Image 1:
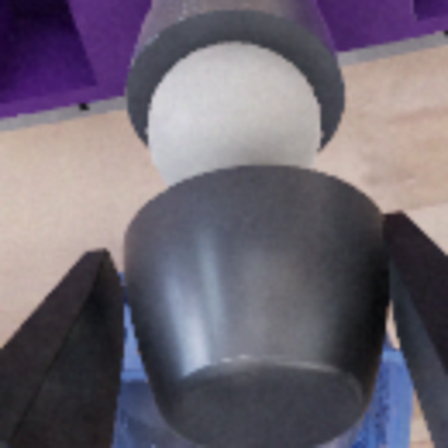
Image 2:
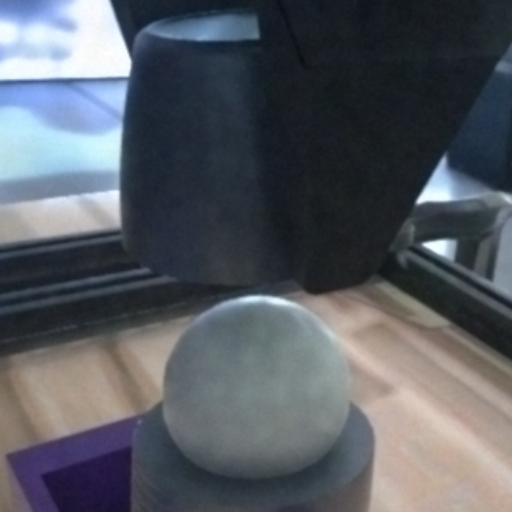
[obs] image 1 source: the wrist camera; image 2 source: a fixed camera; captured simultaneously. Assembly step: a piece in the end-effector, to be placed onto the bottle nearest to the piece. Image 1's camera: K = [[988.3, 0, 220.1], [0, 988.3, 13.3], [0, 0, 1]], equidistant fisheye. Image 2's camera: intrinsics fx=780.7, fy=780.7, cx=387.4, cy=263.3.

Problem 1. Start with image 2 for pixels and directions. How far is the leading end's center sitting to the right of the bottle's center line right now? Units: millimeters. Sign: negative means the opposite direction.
+1.0
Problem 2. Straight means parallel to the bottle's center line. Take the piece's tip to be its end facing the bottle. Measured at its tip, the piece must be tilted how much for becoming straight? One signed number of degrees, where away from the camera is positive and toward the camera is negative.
-2°
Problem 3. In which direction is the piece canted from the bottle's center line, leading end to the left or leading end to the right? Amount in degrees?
right, 6°
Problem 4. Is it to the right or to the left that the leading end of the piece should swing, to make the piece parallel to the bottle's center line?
left
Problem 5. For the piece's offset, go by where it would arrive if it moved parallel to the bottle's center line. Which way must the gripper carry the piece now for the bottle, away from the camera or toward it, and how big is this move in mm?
Away from the camera, 2.8 mm.
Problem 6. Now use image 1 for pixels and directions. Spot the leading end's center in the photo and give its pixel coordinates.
[256, 252]
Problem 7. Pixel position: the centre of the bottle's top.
[236, 187]
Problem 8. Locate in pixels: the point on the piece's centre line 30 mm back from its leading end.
[266, 408]
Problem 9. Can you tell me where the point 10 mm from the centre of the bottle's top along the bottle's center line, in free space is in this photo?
[237, 226]
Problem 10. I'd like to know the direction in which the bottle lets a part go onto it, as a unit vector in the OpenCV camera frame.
[-0.01, -0.53, 0.85]
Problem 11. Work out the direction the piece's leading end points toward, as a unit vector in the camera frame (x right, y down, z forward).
[-0.03, -0.62, 0.78]
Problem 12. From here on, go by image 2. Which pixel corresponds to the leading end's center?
[266, 221]
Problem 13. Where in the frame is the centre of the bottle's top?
[259, 306]
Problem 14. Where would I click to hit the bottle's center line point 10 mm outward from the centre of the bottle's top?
[260, 253]
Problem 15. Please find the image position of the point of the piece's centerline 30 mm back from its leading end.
[248, 31]
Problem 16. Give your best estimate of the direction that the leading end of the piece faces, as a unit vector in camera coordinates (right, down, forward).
[0.02, 0.90, 0.44]
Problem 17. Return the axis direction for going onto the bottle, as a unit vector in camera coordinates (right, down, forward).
[-0.08, 0.92, 0.39]
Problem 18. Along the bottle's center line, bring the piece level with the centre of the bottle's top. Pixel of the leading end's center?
[265, 313]
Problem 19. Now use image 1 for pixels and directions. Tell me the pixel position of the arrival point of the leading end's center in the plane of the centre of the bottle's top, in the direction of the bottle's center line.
[252, 186]
